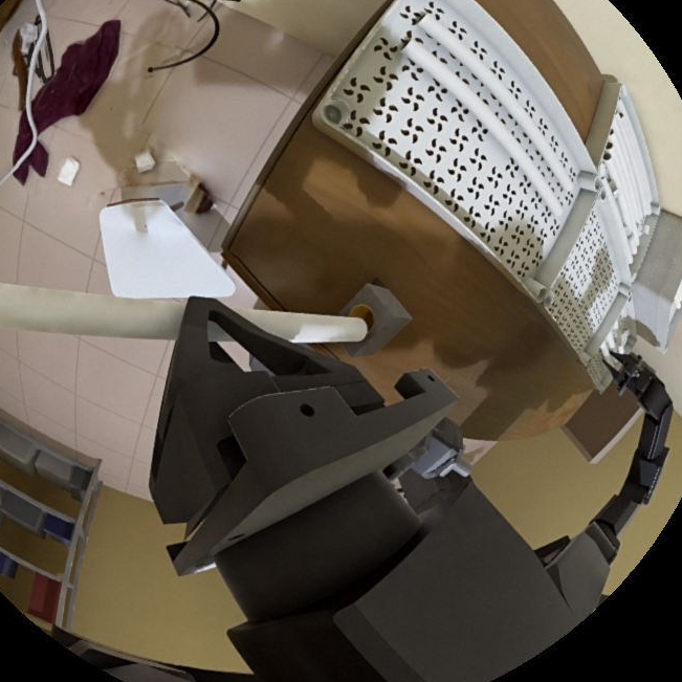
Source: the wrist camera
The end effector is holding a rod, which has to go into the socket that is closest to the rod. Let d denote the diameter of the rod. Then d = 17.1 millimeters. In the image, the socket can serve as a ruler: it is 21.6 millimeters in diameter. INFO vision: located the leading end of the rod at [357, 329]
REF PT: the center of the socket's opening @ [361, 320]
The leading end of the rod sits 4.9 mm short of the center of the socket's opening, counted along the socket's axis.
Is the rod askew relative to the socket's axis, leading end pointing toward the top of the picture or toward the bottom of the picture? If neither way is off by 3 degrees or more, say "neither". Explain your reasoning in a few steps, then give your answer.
Leading end at [357, 329]
50 mm back along its center line: [308, 328]
If it were straight, that would be at [315, 328]
The difference has a component of 0.4 px toward the top of the picture
At about 1.64 px/mm, that's 0.4 / 1.64 = 0.2 mm
Its rear end leans asin(0.2 / 50) = 0° that way
=> neither
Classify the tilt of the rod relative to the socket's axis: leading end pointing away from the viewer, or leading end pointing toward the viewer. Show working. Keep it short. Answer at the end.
If it were straight, the rod would be seen about 31° from end-on
It's seen about 37° from end-on
Its rear end leans 37 - 31 = 6° away from the viewer, so its leading end points toward the viewer
=> toward
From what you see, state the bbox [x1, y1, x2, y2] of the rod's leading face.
[348, 317, 367, 341]
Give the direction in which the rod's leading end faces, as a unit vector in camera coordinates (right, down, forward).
[0.73, 0.09, 0.68]
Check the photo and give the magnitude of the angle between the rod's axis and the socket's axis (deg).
6 degrees
